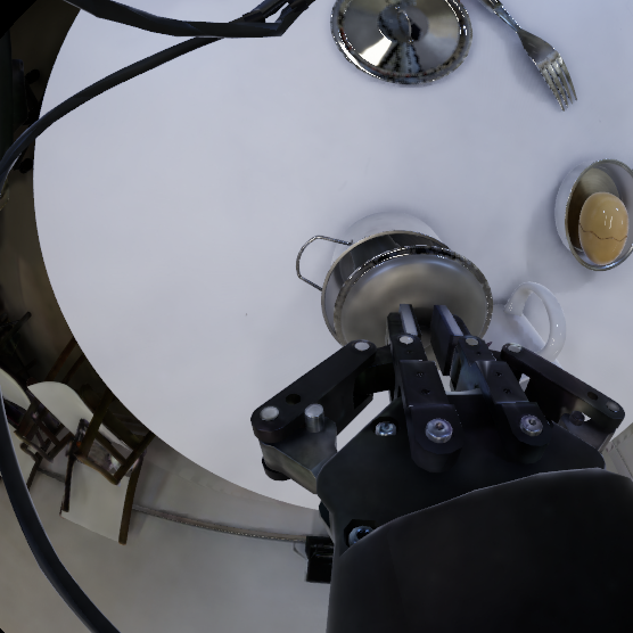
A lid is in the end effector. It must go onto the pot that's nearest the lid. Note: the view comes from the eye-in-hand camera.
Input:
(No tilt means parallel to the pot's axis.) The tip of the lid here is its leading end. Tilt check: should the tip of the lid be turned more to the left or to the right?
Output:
left
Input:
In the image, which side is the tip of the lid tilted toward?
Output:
Right
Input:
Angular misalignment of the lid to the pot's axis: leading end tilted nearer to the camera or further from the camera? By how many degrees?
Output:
nearer, 6°
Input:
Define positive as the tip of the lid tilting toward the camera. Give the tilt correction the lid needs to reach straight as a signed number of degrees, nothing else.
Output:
-6
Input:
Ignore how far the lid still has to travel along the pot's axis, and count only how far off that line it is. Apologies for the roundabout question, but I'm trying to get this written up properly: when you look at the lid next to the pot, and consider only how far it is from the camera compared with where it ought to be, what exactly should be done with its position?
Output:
Move it closer to the camera
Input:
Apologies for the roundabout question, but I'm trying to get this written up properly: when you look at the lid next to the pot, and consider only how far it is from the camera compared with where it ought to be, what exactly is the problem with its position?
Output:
It's too far from the camera
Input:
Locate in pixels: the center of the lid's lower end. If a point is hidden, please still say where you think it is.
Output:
x=415, y=320
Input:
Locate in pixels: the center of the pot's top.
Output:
x=397, y=305
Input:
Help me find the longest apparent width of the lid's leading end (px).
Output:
160 px
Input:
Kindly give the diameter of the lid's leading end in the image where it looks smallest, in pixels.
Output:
128 px
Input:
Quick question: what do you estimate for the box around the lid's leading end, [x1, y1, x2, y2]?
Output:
[333, 245, 492, 375]
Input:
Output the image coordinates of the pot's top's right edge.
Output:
x=471, y=286
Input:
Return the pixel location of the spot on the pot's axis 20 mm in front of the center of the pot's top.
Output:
x=401, y=321
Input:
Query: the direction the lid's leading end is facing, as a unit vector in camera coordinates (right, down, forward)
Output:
[0.03, -0.64, 0.76]
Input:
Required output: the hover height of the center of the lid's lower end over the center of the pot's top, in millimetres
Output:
13 mm
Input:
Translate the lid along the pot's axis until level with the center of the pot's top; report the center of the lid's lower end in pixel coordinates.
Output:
x=412, y=309
